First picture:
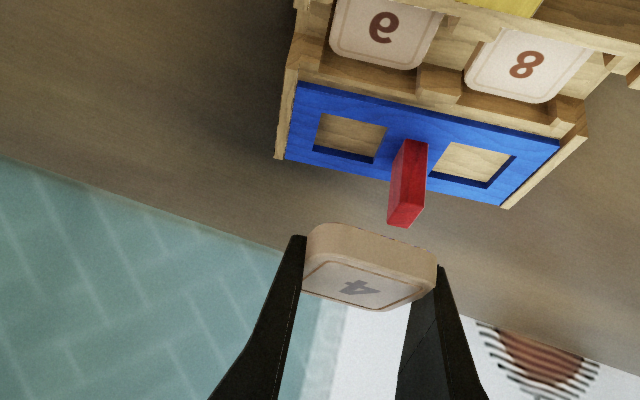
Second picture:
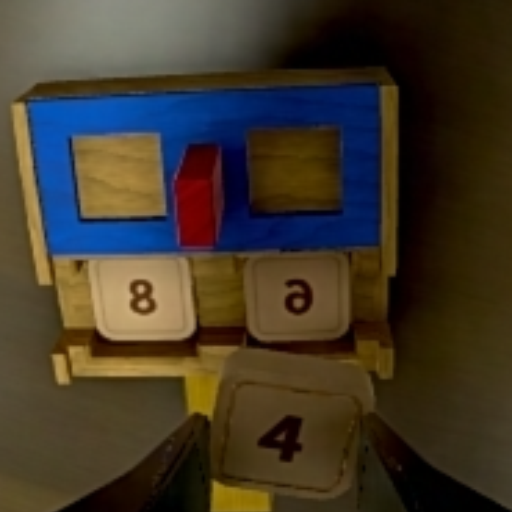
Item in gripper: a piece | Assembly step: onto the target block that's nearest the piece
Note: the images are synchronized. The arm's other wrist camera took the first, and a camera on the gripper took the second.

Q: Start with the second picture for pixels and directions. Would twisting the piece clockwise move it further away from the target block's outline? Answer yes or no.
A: Yes

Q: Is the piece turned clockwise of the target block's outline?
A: Yes.

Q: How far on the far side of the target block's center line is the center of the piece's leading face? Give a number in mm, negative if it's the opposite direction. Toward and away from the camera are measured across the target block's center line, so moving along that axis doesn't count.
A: -9

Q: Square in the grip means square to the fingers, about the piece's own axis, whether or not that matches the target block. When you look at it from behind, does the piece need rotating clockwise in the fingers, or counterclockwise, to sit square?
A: counterclockwise

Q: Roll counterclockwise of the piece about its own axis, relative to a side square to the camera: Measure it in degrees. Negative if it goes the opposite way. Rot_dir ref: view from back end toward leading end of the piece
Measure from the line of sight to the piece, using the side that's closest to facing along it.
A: -11
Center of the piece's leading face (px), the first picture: (359, 256)
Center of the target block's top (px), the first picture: (383, 28)
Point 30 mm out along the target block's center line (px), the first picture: (372, 113)
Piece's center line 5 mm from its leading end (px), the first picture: (356, 277)
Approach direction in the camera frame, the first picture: [0.16, -0.86, 0.48]
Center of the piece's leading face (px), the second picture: (287, 415)
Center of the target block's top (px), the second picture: (297, 296)
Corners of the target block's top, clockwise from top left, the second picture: (240, 249), (350, 245), (351, 339), (247, 343)
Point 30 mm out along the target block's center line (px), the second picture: (300, 356)
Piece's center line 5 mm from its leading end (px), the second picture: (287, 431)
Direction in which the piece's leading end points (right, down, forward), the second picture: [0.02, -0.30, 0.95]
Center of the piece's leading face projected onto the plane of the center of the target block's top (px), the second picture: (286, 267)
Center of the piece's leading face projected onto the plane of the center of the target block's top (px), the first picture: (385, 53)
